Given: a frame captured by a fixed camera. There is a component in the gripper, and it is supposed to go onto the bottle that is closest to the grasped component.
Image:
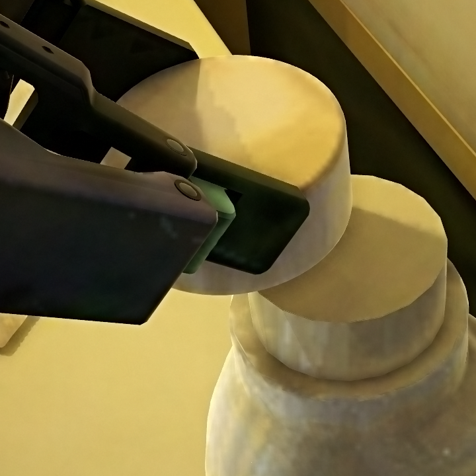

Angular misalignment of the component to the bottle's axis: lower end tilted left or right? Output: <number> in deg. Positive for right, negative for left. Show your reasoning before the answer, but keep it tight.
Lower end at (232,208)
20 mm back along its center line: (223,150)
If it were straight, that would be at (222,149)
The difference has a component of 0.3 px right
At about 4.11 px/mm, that's 0.3 / 4.11 = 0.1 mm
Its rear end leans asin(0.1 / 20) = 0° that way
=> 0
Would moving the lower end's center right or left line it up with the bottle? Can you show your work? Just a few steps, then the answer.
Lower end at (232,208), bottle at (343,243)
Gap along the axis ≈ 18.7 mm
Pushed straight on, it lands at (239,258)
Its miss has a component of 104.9 px left
Scale that way ≈ 3.73 px/mm
Offset = 104.9 / 3.73 = 28.1 mm
=> right
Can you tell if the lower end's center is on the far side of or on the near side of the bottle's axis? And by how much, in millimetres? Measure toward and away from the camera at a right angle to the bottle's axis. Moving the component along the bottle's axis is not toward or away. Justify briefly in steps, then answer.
Lower end at (232,208), bottle at (343,243)
Gap along the axis ≈ 18.7 mm
Pushed straight on, it lands at (239,258)
Its miss has a component of 3.5 px to the near side
Scale that way ≈ 2.69 px/mm
Offset = 3.5 / 2.69 = 1.3 mm
=> 1.3 mm to the near side
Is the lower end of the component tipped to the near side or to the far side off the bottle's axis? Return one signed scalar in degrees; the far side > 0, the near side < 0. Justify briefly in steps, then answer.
If it were straight, the component would be seen about 46° from end-on
It's seen about 46° from end-on
Its rear end leans 46 - 46 = 0°
=> 0
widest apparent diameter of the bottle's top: 207 px
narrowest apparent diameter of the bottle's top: 148 px
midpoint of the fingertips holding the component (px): (240,159)
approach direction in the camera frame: [0.05, 0.67, 0.74]
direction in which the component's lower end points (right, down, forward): [0.05, 0.67, 0.74]
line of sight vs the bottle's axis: 44 degrees
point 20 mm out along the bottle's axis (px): (340,189)
